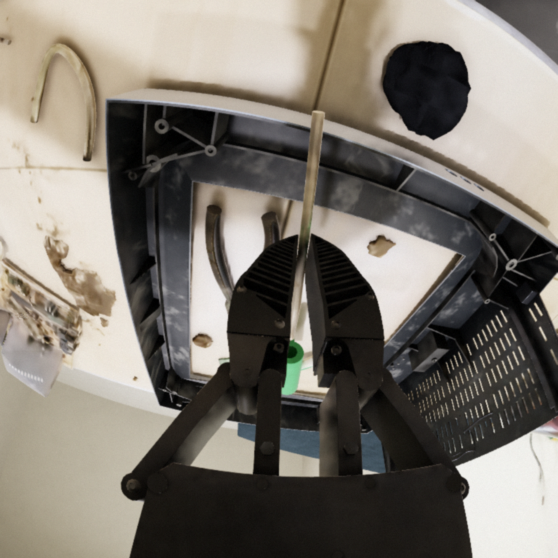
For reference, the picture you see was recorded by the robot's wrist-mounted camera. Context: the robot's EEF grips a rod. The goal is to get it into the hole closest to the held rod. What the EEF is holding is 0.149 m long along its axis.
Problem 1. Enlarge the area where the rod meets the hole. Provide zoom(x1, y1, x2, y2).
zoom(240, 270, 340, 370)
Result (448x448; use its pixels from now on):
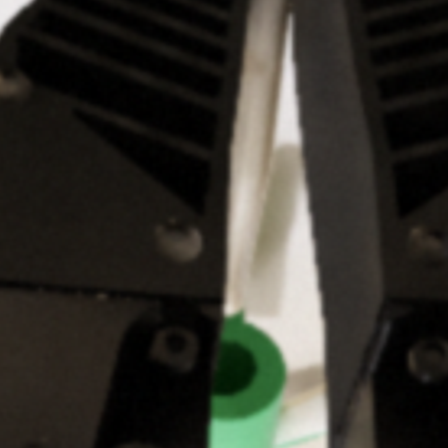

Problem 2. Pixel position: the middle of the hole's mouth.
[225, 368]

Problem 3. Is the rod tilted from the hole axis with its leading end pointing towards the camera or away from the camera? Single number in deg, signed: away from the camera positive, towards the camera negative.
1

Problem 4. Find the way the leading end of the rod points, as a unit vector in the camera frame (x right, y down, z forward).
[-0.04, 0.71, 0.70]

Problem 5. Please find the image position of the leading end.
[229, 304]

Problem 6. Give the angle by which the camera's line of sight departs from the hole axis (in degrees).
32°

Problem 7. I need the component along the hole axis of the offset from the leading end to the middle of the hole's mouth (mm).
25.7 mm

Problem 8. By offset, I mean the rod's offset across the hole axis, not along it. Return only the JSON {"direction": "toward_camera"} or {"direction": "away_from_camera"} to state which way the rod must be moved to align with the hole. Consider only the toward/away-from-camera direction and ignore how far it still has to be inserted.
{"direction": "away_from_camera"}

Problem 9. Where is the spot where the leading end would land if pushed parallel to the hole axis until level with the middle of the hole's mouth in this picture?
[221, 388]
